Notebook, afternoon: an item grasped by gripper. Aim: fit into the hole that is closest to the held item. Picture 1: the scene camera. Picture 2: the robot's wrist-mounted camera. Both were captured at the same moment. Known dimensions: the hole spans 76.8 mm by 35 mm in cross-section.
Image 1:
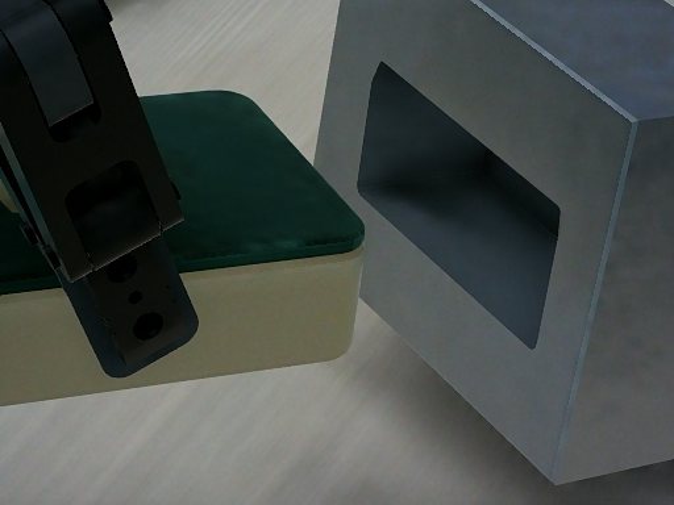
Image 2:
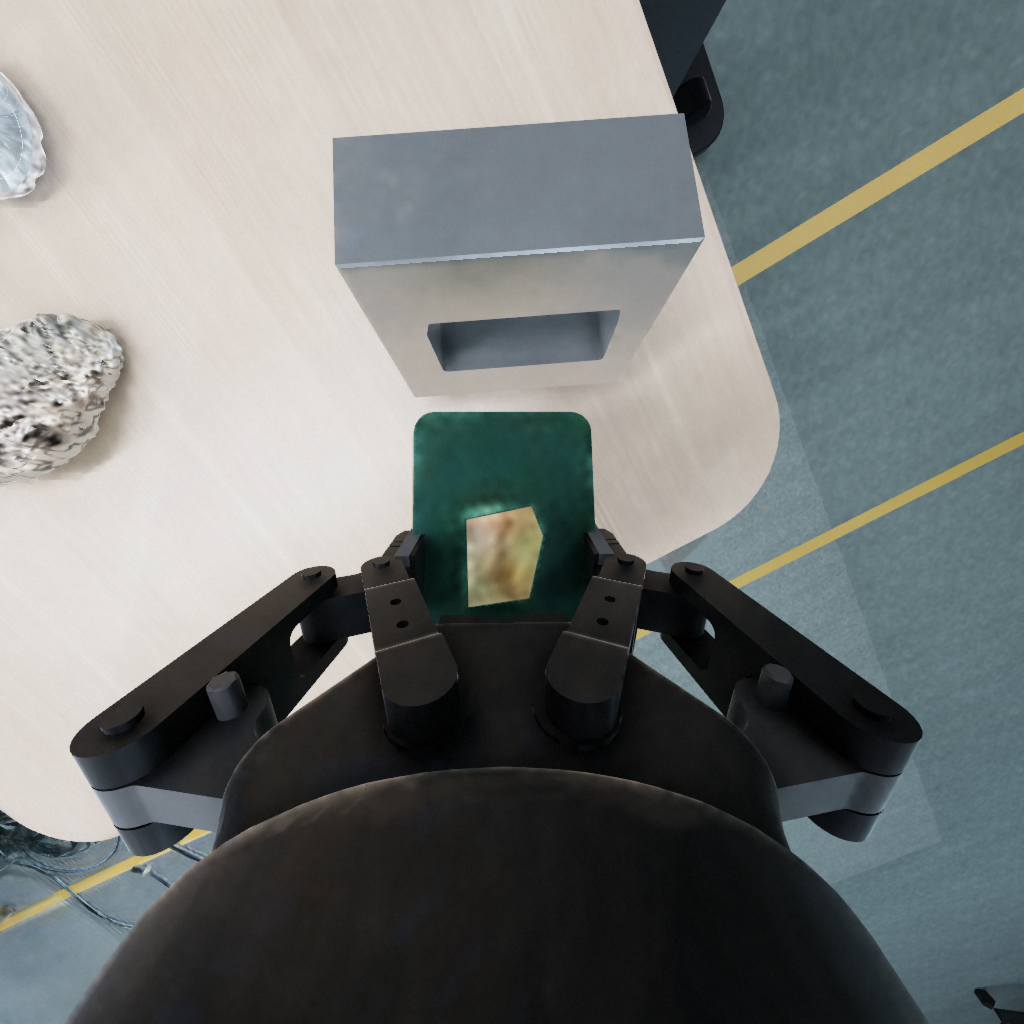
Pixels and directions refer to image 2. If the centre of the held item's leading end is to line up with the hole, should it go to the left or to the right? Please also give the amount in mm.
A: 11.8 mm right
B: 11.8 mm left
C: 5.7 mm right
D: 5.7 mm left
A

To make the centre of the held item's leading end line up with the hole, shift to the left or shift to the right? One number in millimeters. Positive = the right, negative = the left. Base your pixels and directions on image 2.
+11.8

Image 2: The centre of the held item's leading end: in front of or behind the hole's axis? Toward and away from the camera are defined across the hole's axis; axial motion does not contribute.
Behind

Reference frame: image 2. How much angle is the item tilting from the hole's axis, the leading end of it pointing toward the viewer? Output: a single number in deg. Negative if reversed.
0

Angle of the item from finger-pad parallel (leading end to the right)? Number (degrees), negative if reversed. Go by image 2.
0
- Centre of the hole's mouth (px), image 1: (452,199)
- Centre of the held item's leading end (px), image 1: (302,215)
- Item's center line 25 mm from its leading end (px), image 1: (200,227)
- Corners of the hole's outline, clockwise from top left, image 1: (376,56), (565,211), (534,353), (353,189)
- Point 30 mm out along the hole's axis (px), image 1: (338,216)
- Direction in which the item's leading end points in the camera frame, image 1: [0.88, -0.11, 0.46]
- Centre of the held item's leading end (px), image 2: (501,422)
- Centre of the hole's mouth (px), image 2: (522,344)
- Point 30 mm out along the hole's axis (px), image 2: (529,411)
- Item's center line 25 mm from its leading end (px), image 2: (502,479)
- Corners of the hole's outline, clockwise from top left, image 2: (423,324), (624,309), (602,359), (441,372)
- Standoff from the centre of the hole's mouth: 31.6 mm
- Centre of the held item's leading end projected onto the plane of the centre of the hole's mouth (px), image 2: (496,353)
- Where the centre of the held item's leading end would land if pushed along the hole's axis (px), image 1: (421,197)
